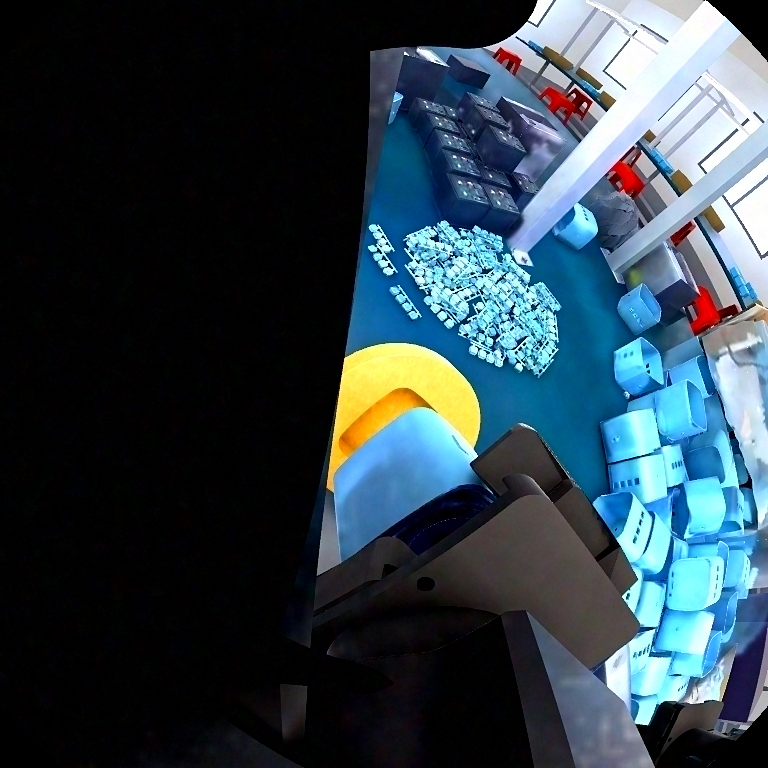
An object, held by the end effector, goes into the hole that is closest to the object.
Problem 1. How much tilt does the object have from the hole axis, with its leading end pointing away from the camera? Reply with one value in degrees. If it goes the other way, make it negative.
2
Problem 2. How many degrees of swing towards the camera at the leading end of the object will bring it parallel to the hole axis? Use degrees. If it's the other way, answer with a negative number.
2
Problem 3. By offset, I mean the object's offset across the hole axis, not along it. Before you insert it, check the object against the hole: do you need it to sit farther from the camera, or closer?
Farther
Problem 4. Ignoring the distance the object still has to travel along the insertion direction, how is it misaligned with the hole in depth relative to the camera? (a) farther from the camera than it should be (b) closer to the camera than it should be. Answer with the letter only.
b
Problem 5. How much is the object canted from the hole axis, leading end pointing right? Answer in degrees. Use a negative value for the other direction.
1
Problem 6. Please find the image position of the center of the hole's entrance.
(397, 440)
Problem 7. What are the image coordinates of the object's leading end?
(410, 475)
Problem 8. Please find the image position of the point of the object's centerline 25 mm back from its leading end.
(422, 504)
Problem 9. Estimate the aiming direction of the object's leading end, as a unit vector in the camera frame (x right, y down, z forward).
[-0.17, -0.39, 0.90]
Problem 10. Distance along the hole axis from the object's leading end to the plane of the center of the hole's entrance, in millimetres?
72.7 mm
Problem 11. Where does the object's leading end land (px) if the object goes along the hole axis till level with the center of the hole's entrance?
(385, 413)
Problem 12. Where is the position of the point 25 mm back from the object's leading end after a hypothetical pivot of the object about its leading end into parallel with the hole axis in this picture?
(423, 504)
